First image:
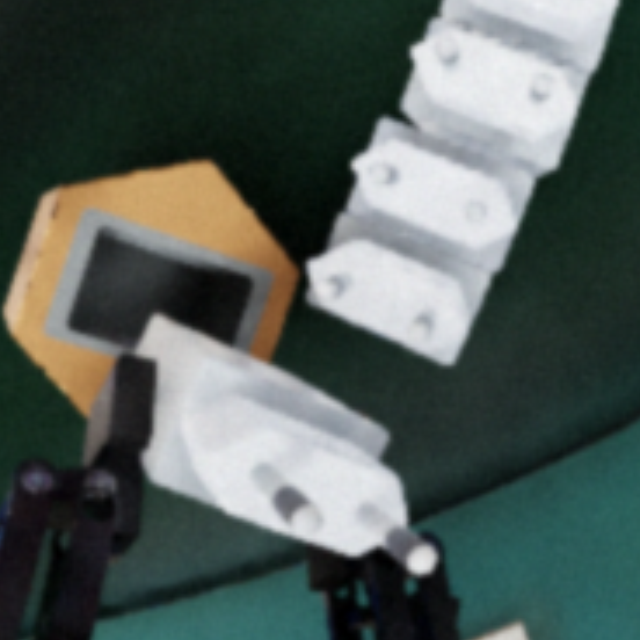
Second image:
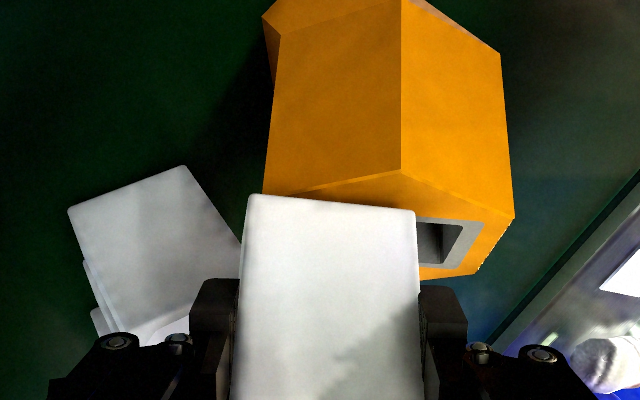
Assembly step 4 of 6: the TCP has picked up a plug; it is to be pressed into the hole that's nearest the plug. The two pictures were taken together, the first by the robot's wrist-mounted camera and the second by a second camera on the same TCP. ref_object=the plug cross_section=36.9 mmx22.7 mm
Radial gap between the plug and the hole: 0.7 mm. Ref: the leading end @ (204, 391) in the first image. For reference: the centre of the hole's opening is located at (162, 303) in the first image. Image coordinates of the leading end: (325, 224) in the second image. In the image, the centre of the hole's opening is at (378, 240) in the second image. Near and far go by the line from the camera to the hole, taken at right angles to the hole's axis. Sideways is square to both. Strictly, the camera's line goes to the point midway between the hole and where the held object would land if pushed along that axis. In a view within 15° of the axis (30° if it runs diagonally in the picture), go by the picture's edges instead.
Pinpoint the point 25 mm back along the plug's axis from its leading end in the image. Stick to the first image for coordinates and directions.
(236, 420)
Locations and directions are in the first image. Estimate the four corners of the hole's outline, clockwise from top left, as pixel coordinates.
(99, 223), (255, 278), (222, 377), (64, 328)
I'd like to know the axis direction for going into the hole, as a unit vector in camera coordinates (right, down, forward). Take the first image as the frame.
[-0.26, -0.01, 0.97]
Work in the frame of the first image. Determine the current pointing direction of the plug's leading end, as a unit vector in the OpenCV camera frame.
[-0.21, -0.04, 0.98]
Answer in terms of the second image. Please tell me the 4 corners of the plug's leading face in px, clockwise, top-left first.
(249, 190), (416, 208), (389, 253), (241, 239)
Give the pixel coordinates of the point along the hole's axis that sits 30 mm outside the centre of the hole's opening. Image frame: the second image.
(376, 356)
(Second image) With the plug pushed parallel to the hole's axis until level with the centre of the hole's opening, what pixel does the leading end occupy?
(326, 207)
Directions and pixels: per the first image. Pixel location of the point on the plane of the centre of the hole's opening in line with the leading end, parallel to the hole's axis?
(199, 387)
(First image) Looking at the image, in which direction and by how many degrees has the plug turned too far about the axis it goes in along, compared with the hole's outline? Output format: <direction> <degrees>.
clockwise 7
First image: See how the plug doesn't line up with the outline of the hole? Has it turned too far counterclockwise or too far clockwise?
clockwise
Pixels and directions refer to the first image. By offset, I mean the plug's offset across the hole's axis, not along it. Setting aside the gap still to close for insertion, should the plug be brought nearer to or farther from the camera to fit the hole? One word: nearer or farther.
nearer
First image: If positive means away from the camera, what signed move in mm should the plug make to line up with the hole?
-17 mm
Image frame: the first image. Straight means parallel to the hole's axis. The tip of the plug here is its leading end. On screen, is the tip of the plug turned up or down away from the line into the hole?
up
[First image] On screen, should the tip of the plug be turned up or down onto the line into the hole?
down
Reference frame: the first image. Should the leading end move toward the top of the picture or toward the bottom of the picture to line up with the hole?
Up
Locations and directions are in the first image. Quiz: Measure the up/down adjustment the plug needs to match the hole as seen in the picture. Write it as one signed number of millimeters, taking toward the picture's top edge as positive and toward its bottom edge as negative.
+13 mm
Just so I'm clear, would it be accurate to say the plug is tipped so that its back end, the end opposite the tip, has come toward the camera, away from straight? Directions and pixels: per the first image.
Yes
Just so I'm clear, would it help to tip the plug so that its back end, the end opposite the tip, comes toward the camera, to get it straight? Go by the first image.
No
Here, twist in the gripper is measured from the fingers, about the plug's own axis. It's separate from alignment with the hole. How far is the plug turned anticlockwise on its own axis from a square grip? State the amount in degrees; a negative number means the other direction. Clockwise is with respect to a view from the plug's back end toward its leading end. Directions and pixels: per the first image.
-9
